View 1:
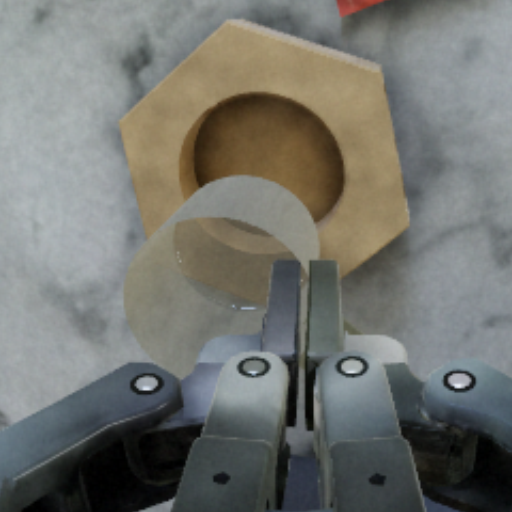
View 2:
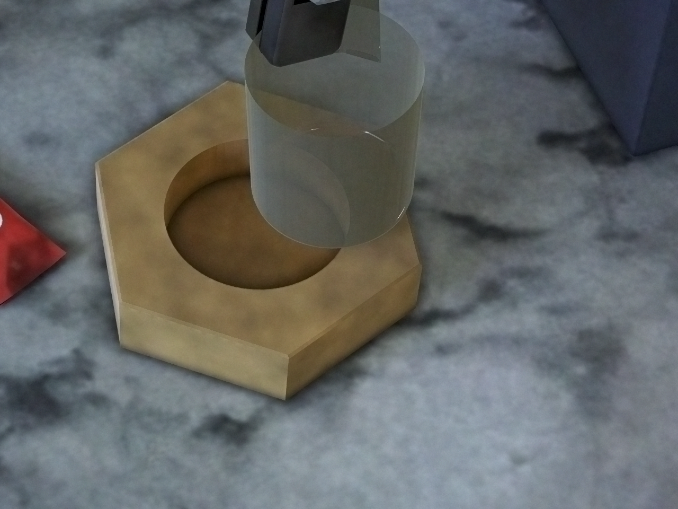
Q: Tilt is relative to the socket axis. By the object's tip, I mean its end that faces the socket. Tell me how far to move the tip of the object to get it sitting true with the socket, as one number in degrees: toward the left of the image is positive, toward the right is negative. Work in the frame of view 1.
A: -4°

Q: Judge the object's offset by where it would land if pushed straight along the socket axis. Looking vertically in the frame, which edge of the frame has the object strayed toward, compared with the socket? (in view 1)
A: The bottom edge

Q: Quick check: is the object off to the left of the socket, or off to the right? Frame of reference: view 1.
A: It's off to the left.

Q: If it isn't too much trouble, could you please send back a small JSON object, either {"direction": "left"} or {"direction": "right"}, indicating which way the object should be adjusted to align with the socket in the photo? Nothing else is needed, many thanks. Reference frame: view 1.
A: {"direction": "right"}

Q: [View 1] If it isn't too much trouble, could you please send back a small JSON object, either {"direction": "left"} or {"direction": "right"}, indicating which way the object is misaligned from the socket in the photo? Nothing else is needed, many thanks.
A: {"direction": "left"}
